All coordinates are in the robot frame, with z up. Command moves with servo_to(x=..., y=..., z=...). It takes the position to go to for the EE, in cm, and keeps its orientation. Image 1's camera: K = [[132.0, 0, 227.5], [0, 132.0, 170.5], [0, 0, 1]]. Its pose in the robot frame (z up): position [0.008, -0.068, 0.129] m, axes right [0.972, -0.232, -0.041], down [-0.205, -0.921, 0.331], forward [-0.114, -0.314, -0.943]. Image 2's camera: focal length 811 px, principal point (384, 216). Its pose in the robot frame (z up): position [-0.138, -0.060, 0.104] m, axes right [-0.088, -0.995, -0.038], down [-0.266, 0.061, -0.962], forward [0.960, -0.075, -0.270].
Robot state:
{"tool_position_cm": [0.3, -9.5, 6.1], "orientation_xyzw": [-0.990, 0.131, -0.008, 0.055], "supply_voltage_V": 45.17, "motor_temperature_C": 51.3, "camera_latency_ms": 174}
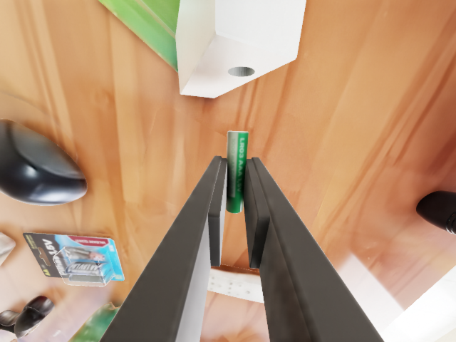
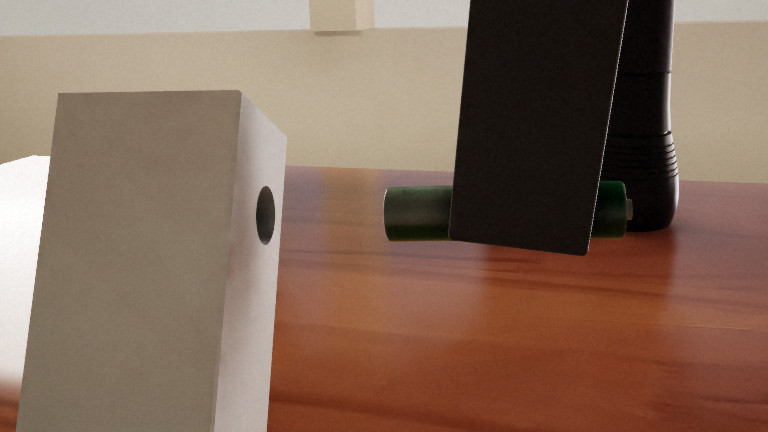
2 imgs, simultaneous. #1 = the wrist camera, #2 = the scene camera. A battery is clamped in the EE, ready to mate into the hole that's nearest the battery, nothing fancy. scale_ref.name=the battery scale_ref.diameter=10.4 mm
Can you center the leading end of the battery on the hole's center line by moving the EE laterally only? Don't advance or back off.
servo_to(x=0.3, y=-9.5, z=6.1)
